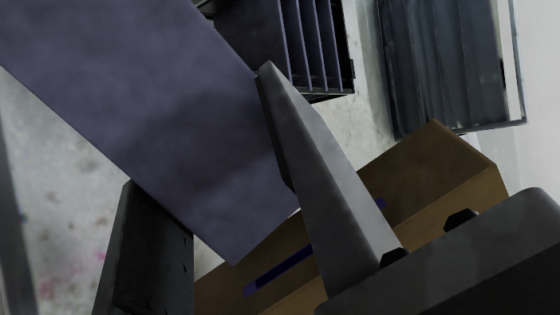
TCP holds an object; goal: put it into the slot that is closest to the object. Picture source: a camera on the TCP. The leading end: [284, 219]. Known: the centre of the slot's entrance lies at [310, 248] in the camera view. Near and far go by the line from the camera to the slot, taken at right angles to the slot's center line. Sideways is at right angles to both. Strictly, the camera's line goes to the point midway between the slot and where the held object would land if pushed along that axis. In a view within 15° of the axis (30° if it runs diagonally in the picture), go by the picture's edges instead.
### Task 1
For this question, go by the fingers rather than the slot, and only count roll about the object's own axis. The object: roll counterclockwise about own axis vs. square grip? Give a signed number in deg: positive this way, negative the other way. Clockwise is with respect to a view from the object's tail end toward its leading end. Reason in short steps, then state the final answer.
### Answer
Across its leading end, its midline runs from [232, 265] to [338, 171]
Square in the fingers, that would run from [232, 254] to [343, 179]
So it's rolled about 15° counterclockwise
Final answer: 15
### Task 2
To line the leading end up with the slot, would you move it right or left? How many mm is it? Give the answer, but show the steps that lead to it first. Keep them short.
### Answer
Leading end at [284, 219], slot at [310, 248]
Gap along the axis ≈ 17.0 mm
Pushed straight in, it lands at [310, 246]
Its miss has a component of 1.7 px right
Scale that way ≈ 2.87 px/mm
Offset = 1.7 / 2.87 = 0.6 mm
Final answer: 0.6 mm left
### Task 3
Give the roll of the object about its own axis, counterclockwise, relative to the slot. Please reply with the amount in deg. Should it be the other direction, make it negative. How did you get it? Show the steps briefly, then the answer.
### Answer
Across its leading end, its midline runs from [232, 265] to [338, 171]
Matched to the slot, that would run from [232, 260] to [341, 175]
So it's rolled about 8° counterclockwise
Final answer: 8
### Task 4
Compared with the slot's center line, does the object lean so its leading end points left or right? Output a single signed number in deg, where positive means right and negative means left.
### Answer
1
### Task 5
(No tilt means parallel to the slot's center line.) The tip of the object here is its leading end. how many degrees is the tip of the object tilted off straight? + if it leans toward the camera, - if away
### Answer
+13°
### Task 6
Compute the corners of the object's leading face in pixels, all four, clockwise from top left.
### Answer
[232, 263], [336, 170], [340, 172], [233, 268]
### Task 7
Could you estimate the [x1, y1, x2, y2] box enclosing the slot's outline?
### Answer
[256, 208, 368, 286]
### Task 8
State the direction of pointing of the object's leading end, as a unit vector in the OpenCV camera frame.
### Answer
[0.66, 0.67, 0.34]
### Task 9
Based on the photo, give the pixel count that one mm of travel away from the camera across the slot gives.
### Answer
2.1
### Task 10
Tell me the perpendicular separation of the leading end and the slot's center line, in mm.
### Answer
0.9
